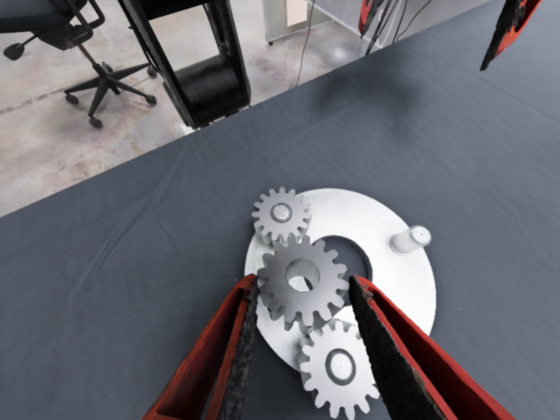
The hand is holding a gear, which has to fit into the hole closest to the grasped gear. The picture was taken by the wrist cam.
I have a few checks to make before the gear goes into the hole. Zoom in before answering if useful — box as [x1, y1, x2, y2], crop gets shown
[180, 130, 430, 380]
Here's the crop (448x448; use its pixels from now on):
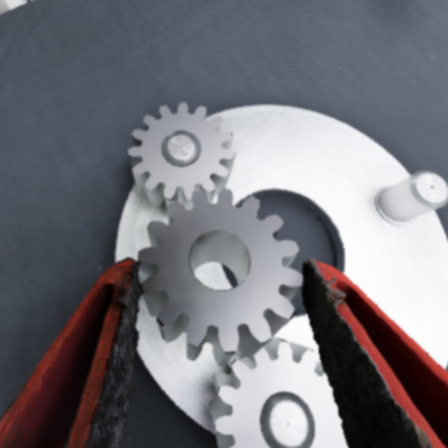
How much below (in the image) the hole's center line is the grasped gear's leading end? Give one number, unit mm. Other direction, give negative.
16.3
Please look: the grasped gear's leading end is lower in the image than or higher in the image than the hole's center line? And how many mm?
16.3 mm lower
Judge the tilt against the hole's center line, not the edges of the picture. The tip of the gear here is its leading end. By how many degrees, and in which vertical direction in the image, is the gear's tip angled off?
13° down
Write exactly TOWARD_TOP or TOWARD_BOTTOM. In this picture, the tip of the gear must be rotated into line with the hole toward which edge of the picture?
TOWARD_TOP
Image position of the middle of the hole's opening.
[281, 248]
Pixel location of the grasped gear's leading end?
[213, 286]
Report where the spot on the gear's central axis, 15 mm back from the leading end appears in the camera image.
[217, 271]
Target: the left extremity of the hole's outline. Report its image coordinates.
[219, 248]
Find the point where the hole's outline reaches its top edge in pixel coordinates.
[274, 188]
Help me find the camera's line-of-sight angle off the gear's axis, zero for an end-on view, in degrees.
16
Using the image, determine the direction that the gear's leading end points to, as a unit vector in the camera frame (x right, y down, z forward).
[0.02, 0.60, 0.80]
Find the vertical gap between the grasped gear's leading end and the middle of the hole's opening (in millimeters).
32.1
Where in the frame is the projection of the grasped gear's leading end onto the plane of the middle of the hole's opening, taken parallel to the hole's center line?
[208, 291]
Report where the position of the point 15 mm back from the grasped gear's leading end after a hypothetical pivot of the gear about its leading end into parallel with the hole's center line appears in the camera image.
[217, 283]
